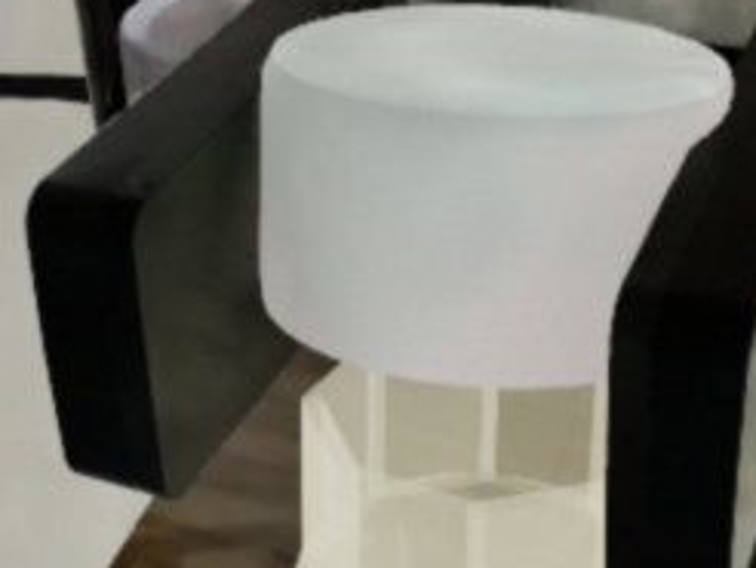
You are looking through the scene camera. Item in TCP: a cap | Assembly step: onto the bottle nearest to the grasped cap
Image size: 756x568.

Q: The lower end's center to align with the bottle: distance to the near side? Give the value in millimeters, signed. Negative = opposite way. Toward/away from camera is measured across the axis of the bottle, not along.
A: +2
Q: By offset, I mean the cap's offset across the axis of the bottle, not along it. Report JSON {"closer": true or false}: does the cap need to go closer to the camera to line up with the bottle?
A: {"closer": true}
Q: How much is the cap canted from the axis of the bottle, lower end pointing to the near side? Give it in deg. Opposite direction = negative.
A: +7
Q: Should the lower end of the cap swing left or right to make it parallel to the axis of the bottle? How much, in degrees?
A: 1° right
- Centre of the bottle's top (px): (485, 408)
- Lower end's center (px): (487, 296)
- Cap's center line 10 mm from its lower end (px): (495, 153)
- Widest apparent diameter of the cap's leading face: 455 px
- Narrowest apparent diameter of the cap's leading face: 164 px
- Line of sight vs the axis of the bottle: 59°
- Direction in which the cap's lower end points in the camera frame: [-0.03, 0.94, 0.34]
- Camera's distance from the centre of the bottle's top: 12.4 cm
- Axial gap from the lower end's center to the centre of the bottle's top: 7 mm
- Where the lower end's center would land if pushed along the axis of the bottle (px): (484, 391)
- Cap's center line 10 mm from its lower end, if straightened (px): (492, 159)
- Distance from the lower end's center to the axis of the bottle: 2 mm
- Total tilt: 7°
